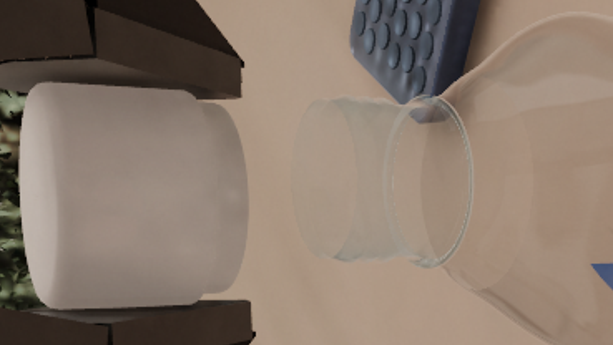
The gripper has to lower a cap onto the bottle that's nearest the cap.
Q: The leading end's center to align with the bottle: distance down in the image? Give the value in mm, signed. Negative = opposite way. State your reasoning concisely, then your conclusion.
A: Leading end at [217, 198], bottle at [334, 180]
Gap along the axis ≈ 16.2 mm
Pushed straight on, it lands at [317, 199]
Its miss has a component of 20.0 px down in the image
Scale that way ≈ 6.22 px/mm
Offset = 20.0 / 6.22 = 3.2 mm
Answer: -3.2

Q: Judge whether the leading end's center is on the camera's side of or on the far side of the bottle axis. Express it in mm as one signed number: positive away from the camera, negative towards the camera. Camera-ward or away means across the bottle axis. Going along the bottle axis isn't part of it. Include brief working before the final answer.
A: Leading end at [217, 198], bottle at [334, 180]
Gap along the axis ≈ 16.2 mm
Pushed straight on, it lands at [317, 199]
Its miss has a component of 17.1 px away from the camera
Scale that way ≈ 2.57 px/mm
Offset = 17.1 / 2.57 = 6.7 mm
Answer: 6.7

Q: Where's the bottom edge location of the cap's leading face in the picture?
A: [219, 292]

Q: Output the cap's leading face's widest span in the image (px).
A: 190 px

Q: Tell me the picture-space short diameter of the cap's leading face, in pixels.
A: 60 px

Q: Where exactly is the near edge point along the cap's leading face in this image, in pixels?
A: [249, 200]

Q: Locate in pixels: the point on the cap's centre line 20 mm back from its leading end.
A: [72, 196]

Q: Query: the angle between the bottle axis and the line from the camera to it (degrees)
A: 66°

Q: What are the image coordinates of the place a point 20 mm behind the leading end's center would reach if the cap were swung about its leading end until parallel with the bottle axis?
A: [73, 197]
